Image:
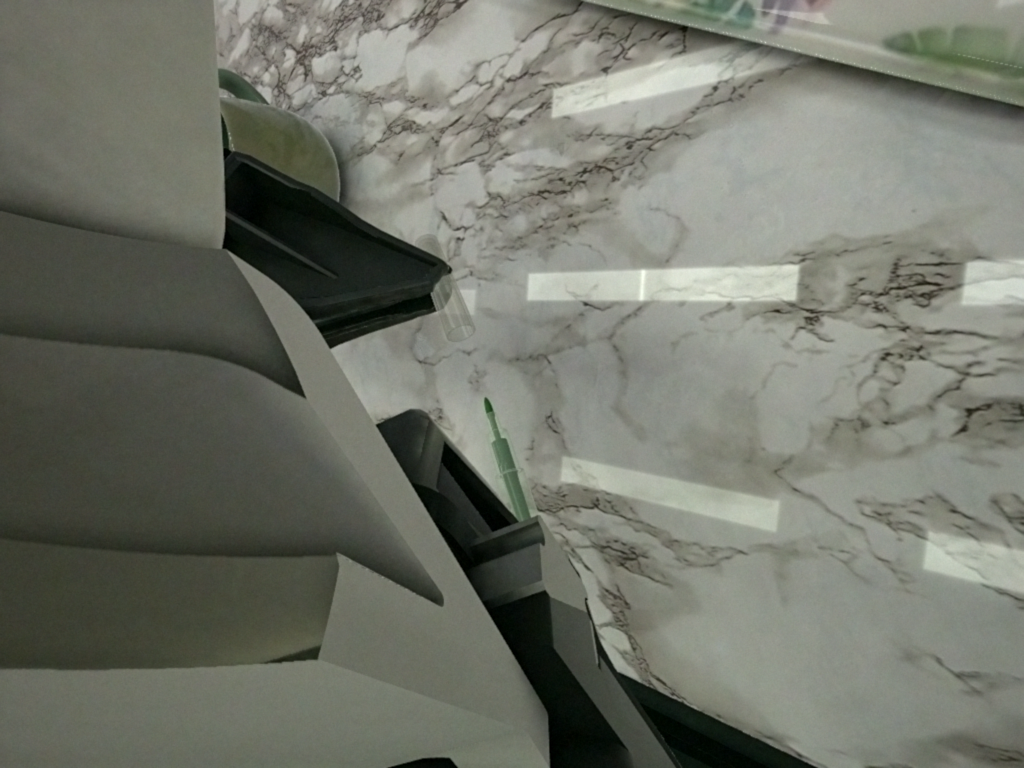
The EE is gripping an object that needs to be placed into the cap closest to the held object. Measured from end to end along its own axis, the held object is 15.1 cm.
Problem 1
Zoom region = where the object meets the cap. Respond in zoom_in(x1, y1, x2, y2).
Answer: zoom_in(390, 300, 580, 490)
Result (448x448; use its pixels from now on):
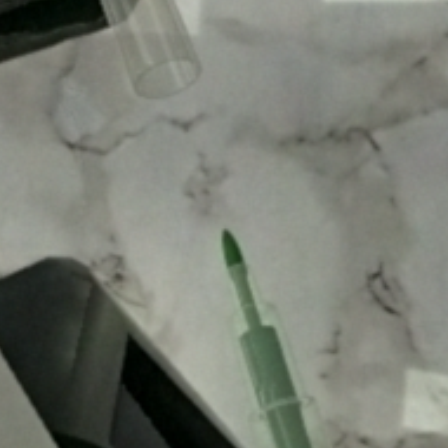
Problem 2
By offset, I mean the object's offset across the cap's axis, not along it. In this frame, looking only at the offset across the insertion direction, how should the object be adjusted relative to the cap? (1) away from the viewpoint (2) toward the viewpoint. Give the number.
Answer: 2
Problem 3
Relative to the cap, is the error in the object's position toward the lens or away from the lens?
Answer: Away from the lens
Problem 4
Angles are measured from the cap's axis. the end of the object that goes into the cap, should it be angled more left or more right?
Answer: left
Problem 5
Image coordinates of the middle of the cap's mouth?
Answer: [168, 78]
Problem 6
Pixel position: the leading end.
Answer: [224, 229]
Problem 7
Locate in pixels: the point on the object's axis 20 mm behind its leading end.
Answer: [265, 360]
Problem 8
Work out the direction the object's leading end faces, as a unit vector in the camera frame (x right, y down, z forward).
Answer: [-0.29, -0.87, 0.39]
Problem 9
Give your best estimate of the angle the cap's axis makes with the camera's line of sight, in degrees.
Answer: 60
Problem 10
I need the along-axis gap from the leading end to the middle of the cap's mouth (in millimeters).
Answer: 22.1
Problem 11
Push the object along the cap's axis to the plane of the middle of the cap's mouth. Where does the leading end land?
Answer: [174, 99]
